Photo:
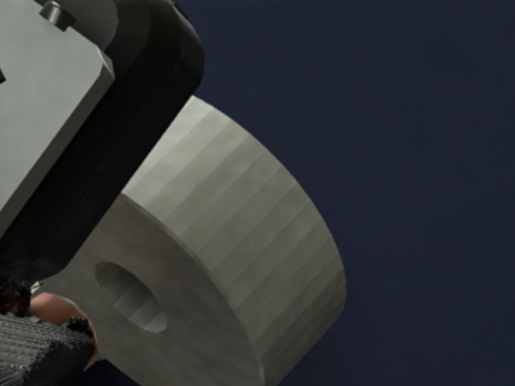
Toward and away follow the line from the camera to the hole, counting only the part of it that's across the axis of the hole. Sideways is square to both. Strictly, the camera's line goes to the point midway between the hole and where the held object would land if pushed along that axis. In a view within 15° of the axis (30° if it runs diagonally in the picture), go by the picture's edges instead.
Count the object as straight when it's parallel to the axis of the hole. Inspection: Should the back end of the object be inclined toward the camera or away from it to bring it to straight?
The back end should be inclined 9.3° away from the camera.

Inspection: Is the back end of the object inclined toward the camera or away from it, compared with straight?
The back end is inclined 9.3° toward the camera.

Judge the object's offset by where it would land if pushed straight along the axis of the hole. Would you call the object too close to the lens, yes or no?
No

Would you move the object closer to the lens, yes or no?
Yes

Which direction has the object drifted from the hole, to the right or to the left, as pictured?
It has drifted to the left.

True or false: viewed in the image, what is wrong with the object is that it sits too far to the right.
False

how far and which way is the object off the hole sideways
4.1 mm left

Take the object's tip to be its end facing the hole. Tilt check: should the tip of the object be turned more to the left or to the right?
left

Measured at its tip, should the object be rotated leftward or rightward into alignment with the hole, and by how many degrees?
Leftward, 5.7°
